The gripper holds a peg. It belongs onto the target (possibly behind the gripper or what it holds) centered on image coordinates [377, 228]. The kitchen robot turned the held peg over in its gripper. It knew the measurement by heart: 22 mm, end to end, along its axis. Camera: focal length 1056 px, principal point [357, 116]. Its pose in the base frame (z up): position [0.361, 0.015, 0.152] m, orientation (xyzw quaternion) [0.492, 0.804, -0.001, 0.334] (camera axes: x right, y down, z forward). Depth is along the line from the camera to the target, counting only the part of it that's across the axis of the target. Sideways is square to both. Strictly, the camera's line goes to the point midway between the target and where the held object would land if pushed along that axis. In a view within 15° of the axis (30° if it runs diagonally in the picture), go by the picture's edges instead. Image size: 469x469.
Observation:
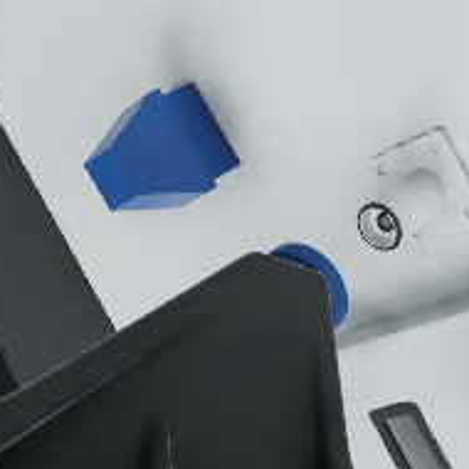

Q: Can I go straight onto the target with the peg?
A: Yes. It's lined up and straight, so slide it straight on.
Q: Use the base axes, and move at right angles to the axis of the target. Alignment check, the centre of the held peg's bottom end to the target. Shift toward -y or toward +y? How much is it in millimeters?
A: 0 mm
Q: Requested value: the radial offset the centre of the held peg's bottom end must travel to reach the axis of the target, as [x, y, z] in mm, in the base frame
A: [0.0, -0.5, 0.0]
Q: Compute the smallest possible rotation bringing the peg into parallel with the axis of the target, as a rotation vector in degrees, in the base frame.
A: [1, 1, 0]
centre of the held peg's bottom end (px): [307, 286]
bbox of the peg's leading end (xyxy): [266, 240, 350, 331]
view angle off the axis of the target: 41.6°
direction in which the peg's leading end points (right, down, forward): [0.52, -0.33, 0.79]
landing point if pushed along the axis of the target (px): [380, 229]
